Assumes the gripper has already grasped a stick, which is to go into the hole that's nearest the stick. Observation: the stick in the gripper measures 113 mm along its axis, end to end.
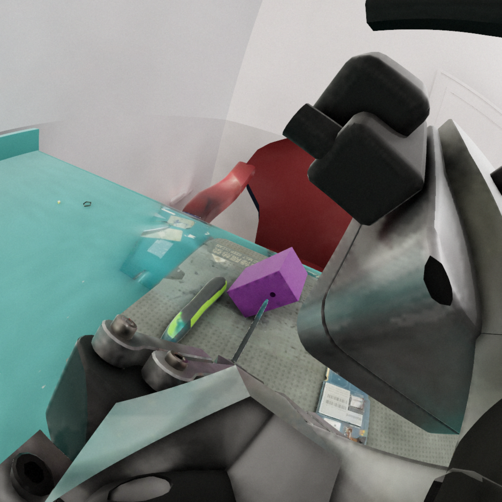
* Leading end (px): (267,299)
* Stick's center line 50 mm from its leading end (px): (240,349)
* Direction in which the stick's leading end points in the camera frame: [0.40, -0.55, 0.73]
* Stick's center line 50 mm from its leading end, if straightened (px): (243,343)
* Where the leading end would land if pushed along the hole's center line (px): (269,295)
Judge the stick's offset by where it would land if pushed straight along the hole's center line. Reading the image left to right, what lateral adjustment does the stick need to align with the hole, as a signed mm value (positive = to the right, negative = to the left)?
+1.9 mm
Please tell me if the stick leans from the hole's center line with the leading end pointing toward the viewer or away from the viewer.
Toward
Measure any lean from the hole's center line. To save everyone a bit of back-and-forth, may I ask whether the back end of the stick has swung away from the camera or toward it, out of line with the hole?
Away
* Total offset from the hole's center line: 2.9 mm
